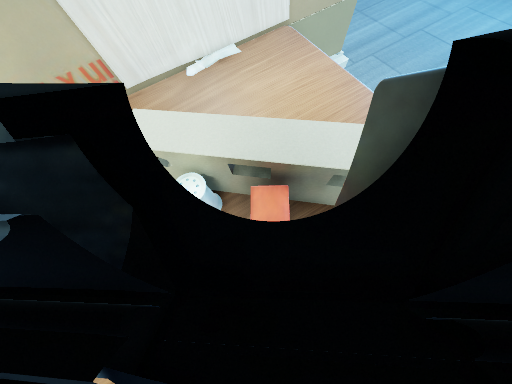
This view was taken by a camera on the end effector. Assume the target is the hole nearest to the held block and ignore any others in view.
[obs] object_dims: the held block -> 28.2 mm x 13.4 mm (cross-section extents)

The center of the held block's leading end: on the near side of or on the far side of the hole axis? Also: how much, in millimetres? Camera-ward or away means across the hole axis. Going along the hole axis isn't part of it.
far side, 4 mm
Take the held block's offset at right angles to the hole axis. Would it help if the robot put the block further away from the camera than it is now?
No
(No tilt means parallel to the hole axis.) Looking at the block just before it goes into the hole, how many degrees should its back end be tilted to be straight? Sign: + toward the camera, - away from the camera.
+10.4°
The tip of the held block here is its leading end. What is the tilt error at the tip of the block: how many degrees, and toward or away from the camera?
10.4° toward the camera
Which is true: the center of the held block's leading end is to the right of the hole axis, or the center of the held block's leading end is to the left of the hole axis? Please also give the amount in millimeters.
right, 17 mm
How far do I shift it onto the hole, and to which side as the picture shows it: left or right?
17 mm to the left
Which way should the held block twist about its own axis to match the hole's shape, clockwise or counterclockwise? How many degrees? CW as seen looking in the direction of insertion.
counterclockwise, 0.5°
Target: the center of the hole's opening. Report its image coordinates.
[250, 171]
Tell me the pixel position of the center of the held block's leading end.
[269, 187]
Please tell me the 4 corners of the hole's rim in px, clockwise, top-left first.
[227, 163], [271, 168], [270, 178], [232, 174]
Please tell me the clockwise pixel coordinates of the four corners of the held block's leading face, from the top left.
[250, 185], [288, 185], [286, 188], [252, 189]
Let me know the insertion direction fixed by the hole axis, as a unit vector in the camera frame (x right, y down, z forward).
[0.16, -0.93, 0.35]
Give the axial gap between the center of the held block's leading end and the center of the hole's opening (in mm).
9 mm
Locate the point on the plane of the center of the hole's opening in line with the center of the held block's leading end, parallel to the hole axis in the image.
[270, 177]
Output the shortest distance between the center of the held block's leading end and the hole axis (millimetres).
17 mm
